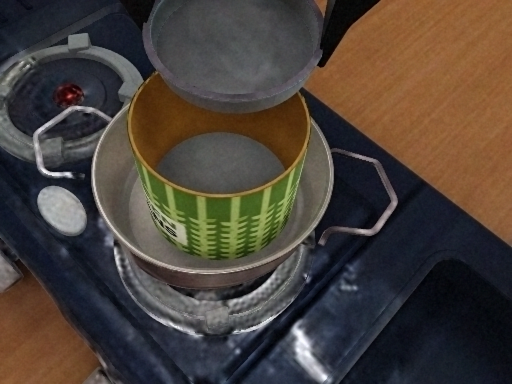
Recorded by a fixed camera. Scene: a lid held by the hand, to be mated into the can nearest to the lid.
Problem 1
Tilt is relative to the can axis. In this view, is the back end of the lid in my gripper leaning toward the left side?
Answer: Yes
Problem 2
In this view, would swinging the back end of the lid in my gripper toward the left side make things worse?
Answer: Yes
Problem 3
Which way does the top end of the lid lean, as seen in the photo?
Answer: Left
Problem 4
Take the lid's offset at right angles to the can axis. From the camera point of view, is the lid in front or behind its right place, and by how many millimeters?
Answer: Behind, 29 mm
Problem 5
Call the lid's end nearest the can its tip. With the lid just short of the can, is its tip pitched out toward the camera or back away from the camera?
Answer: Back away from the camera
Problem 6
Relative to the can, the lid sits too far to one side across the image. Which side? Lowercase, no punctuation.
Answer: right
